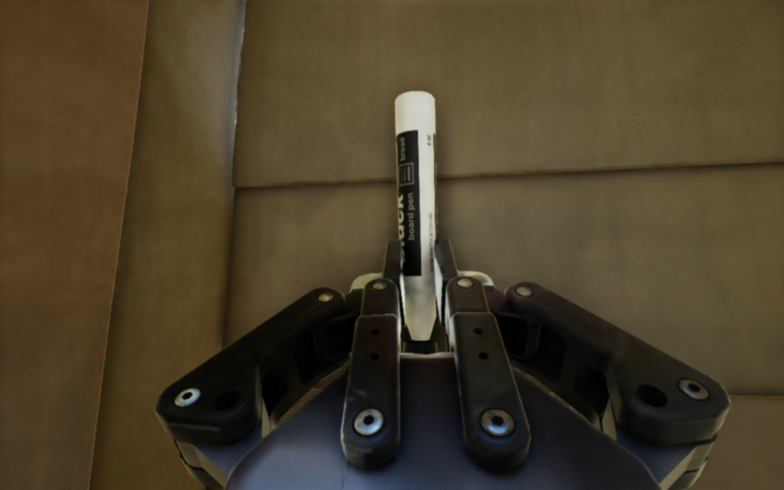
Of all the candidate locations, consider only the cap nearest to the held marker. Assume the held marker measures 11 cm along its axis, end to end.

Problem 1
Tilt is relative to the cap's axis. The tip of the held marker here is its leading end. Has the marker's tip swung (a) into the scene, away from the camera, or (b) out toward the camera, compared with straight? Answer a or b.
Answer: a
